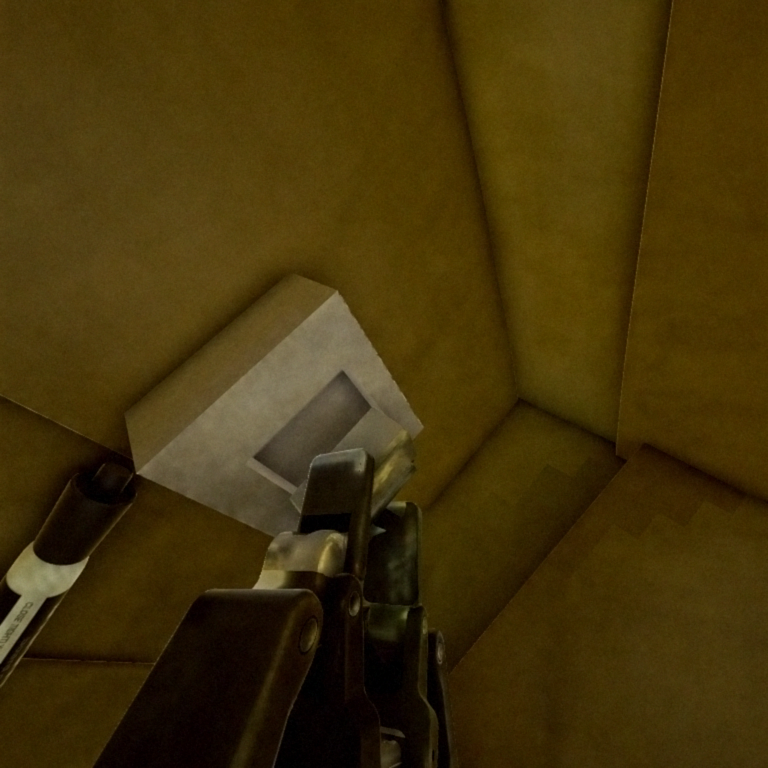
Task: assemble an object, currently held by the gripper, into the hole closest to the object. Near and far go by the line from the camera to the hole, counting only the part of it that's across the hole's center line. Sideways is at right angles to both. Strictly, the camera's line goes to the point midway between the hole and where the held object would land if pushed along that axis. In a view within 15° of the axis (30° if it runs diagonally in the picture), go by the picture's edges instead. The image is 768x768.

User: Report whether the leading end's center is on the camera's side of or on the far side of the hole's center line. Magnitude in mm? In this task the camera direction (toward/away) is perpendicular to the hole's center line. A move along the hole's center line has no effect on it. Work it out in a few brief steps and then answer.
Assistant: Leading end at (357, 473), hole at (332, 444)
Gap along the axis ≈ 2.3 mm
Pushed straight in, it lands at (354, 470)
Its miss has a component of 33.9 px away from the camera
Scale that way ≈ 1.72 px/mm
Offset = 33.9 / 1.72 = 19.7 mm
Final answer: 19.7 mm to the far side

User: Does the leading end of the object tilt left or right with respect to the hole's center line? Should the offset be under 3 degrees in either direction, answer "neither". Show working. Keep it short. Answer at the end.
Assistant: Leading end at (357, 473)
10 mm back along its center line: (373, 488)
If it were straight, that would be at (372, 488)
The difference has a component of 1.0 px right
At about 2.72 px/mm, that's 1.0 / 2.72 = 0.4 mm
Its tail end leans asin(0.4 / 10) = 2° that way, so its leading end points left
Final answer: neither

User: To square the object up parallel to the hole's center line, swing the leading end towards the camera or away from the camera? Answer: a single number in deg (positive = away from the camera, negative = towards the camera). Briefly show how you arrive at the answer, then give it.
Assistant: Leading end at (357, 473)
10 mm back along its center line: (373, 488)
If it were straight, that would be at (372, 488)
The difference has a component of 0.3 px away from the camera
At about 1.52 px/mm, that's 0.3 / 1.52 = 0.2 mm
Its tail end leans asin(0.2 / 10) = 1° that way, so its leading end points towards the camera
Final answer: +1

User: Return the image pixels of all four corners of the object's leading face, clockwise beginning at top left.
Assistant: (372, 405), (409, 455), (345, 532), (287, 497)

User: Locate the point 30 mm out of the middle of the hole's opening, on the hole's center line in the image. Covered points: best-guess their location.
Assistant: (382, 494)

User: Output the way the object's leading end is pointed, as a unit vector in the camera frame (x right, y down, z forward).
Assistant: [-0.64, -0.38, 0.67]
